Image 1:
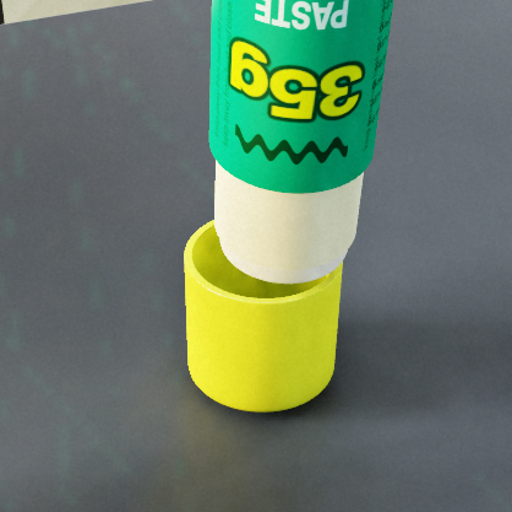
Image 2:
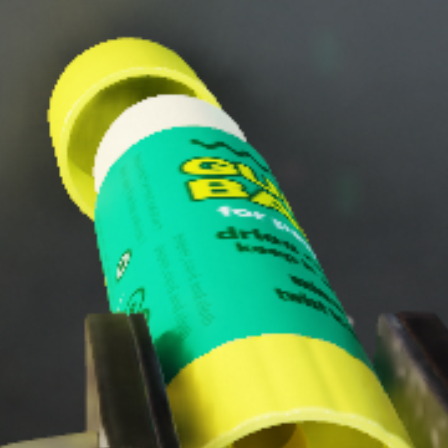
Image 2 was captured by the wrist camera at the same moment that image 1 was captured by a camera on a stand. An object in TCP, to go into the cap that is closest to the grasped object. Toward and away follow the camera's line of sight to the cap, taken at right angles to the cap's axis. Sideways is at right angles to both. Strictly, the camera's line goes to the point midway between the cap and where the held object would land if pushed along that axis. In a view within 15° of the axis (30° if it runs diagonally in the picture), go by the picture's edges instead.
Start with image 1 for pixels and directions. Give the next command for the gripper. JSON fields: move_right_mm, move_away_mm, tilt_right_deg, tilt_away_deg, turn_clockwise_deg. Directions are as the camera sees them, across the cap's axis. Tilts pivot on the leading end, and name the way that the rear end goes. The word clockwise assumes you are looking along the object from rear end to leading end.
{"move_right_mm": -3.9, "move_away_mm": -1.3, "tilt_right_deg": -2, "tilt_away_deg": 5, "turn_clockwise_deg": 0}

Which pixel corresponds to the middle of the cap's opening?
(263, 254)

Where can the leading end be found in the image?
(284, 242)

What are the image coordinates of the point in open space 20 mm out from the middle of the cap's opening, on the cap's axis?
(265, 165)

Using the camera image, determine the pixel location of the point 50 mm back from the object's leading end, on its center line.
(301, 10)

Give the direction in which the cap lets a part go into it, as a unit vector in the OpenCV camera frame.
[-0.03, 0.76, 0.65]

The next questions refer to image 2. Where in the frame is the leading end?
(169, 160)

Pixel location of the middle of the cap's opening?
(145, 152)

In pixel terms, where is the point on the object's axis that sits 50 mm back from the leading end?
(211, 284)

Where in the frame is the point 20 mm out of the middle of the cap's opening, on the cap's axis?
(161, 184)

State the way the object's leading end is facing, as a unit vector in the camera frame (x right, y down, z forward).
[-0.07, -0.38, 0.92]

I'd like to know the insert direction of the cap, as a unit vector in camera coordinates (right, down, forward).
[-0.09, -0.29, 0.95]

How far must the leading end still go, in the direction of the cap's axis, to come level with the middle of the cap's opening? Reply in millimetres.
2 mm

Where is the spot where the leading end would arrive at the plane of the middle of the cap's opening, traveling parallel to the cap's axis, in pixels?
(167, 157)

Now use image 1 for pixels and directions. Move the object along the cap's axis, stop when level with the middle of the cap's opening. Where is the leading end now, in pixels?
(283, 251)

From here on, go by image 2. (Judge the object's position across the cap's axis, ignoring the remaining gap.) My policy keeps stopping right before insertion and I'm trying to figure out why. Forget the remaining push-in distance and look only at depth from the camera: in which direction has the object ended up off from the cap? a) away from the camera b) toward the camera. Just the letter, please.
a
